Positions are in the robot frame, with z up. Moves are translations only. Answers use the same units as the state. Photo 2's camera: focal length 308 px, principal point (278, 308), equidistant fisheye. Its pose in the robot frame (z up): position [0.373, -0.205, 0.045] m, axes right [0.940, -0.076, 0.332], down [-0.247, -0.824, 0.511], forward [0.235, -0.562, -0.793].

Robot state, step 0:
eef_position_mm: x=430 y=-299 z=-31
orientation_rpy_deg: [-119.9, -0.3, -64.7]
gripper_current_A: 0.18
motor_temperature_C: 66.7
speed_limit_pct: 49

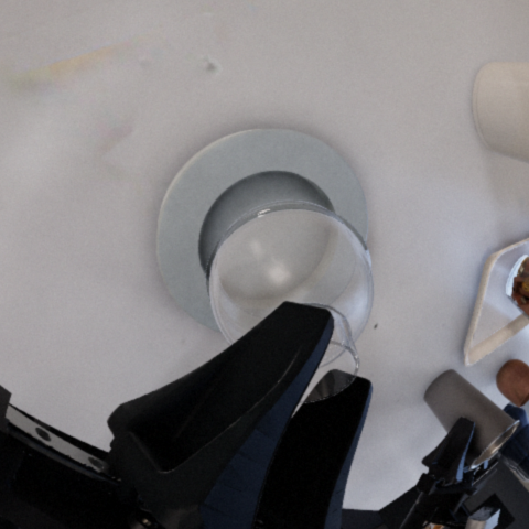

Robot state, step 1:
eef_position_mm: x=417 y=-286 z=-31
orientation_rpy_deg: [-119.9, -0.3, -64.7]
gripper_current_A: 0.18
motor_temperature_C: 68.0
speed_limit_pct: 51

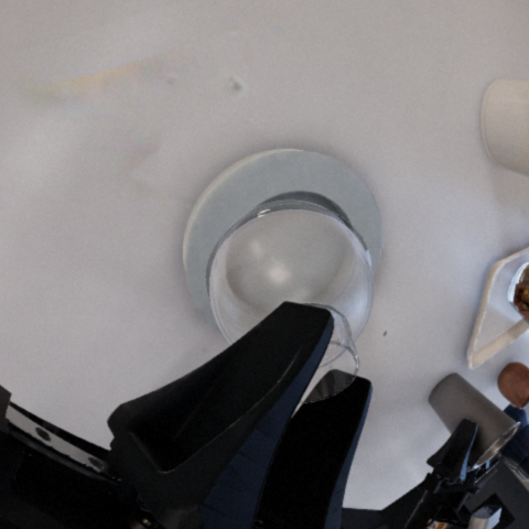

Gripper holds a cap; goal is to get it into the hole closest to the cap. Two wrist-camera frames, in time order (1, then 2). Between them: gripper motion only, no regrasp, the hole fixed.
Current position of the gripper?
x=417 y=-286 z=-31
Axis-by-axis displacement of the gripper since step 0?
x=-13 y=13 z=0
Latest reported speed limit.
51%
